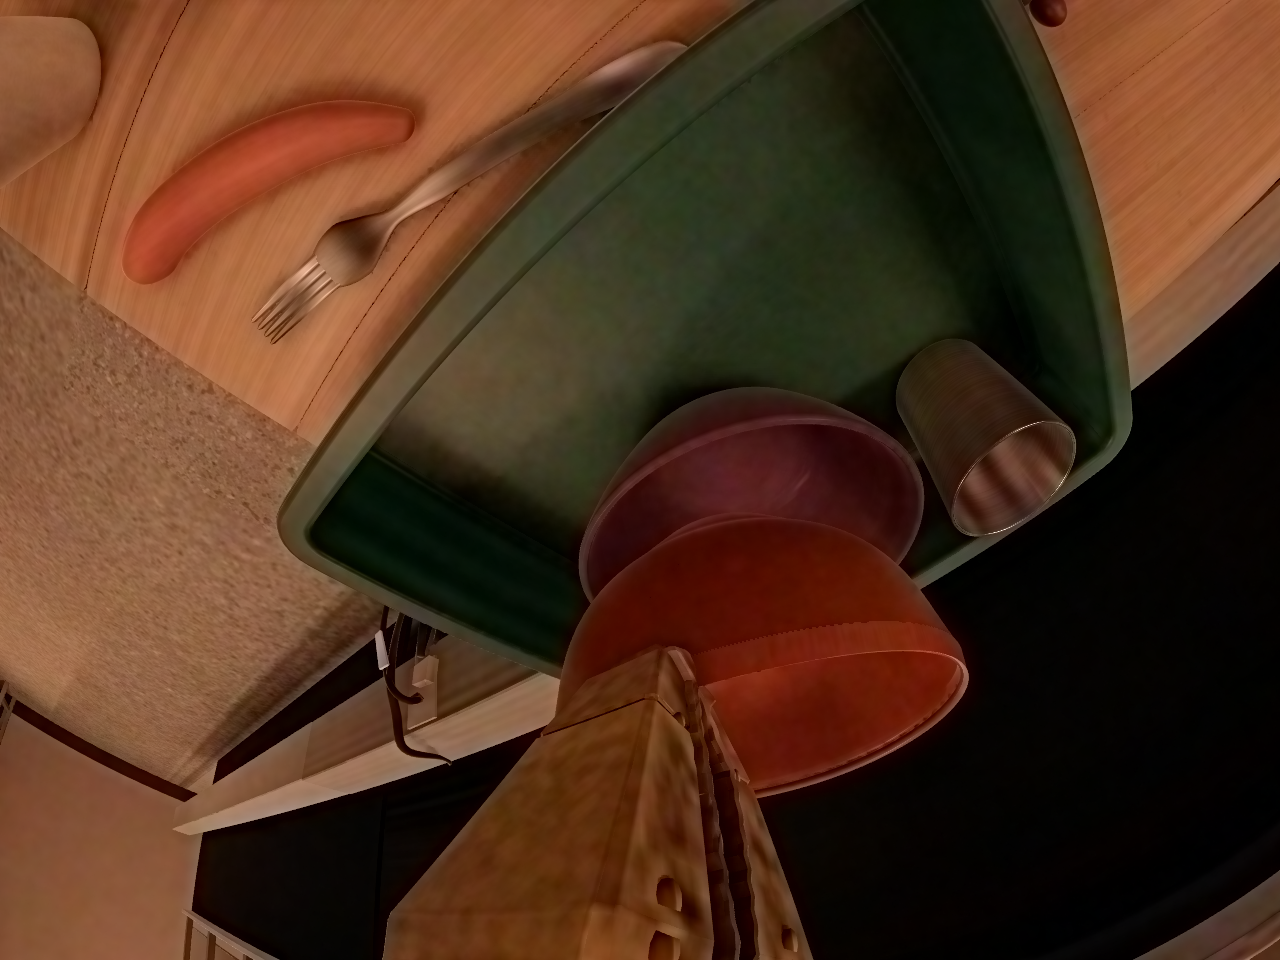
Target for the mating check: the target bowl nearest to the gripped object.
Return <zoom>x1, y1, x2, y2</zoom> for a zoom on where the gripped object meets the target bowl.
<zoom>390, 170, 1180, 960</zoom>
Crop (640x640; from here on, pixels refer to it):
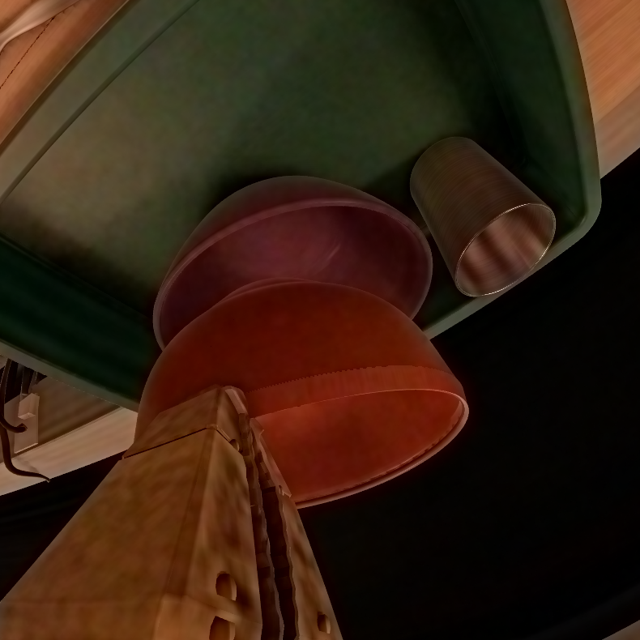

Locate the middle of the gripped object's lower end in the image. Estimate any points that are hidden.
(271, 318)

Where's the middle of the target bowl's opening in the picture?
(300, 317)

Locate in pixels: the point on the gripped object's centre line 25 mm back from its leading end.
(281, 360)

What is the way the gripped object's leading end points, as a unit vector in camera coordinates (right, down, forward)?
[-0.10, -0.69, 0.72]

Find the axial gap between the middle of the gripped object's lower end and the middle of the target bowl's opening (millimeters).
6.7 mm

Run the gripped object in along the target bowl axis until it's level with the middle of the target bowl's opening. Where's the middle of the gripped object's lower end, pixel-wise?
(268, 308)

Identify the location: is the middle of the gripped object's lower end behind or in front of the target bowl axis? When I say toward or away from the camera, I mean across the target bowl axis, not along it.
In front

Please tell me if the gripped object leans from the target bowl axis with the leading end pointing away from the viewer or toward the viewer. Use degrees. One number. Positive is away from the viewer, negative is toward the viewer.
-1

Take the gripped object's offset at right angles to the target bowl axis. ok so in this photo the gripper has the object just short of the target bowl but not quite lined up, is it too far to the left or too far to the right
too far to the left

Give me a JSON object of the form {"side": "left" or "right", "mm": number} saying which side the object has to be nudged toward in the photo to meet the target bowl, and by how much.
{"side": "right", "mm": 14.7}
